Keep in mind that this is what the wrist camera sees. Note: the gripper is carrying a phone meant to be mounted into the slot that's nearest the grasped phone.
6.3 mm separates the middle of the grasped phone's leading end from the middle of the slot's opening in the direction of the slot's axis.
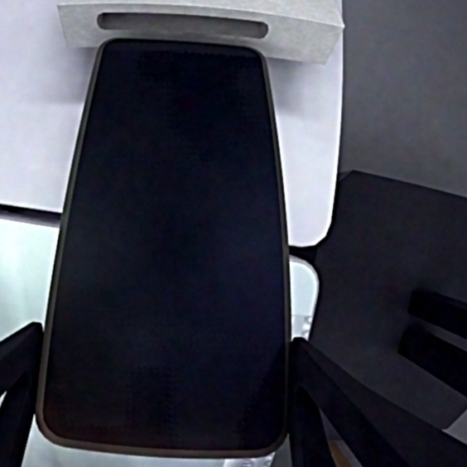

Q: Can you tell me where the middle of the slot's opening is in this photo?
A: (183, 23)
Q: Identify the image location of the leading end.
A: (182, 43)
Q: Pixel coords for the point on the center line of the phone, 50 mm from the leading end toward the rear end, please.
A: (180, 126)
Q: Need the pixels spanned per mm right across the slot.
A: 2.2
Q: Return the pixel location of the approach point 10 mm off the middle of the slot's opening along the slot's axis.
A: (183, 37)
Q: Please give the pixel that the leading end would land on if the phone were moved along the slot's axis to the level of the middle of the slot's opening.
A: (182, 34)
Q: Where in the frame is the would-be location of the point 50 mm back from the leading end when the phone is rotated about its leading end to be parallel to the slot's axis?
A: (182, 130)
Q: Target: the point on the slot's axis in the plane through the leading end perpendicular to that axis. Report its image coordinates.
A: (183, 31)
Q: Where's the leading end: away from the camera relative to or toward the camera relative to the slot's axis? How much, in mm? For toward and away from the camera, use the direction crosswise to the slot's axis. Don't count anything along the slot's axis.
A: Away, 7.4 mm
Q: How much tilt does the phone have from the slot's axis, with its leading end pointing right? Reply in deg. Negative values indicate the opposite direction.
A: 1.1
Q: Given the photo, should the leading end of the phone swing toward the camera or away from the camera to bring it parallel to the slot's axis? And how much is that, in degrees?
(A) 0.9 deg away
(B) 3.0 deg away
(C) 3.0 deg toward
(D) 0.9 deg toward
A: C
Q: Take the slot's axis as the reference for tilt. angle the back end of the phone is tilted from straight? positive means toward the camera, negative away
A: +3.0°
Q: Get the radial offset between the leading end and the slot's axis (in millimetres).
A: 7.4 mm
